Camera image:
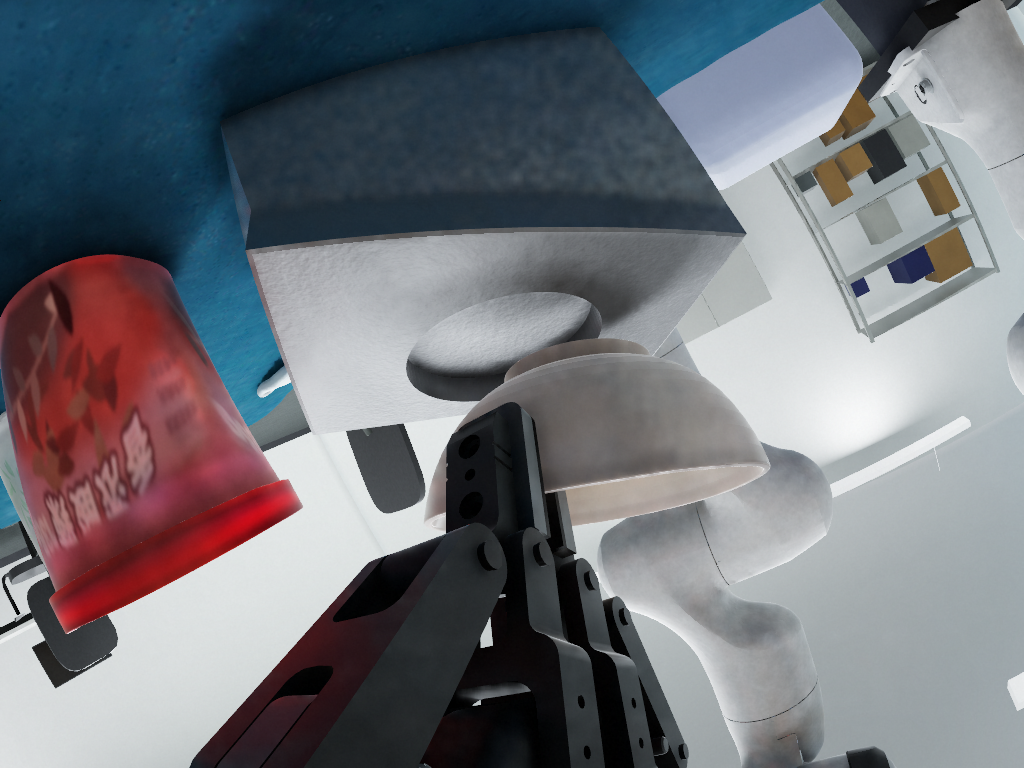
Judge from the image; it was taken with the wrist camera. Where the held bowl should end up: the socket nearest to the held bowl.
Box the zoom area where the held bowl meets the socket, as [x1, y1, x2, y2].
[350, 20, 890, 560]
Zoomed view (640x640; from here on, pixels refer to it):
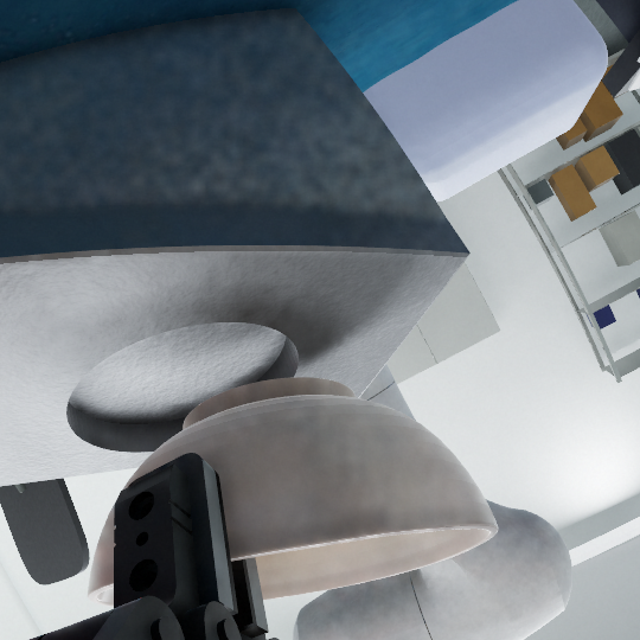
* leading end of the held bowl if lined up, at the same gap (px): (197, 441)
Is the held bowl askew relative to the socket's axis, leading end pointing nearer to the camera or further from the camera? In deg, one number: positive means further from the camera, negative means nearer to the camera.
-3
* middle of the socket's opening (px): (184, 396)
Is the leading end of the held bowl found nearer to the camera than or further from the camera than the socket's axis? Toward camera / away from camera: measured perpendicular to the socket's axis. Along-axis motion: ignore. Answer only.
nearer
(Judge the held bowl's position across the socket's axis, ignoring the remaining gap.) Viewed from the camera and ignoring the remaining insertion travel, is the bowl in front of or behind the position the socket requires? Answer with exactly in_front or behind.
in_front
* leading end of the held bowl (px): (270, 416)
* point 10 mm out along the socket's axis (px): (192, 421)
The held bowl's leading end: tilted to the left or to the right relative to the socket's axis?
right
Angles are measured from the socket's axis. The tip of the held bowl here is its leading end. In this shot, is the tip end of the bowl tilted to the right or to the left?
It's tilted to the right.
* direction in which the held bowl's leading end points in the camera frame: [-0.11, -0.92, 0.37]
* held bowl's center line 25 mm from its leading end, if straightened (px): (294, 487)
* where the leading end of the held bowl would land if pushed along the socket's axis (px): (254, 372)
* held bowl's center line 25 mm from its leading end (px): (282, 491)
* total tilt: 9°
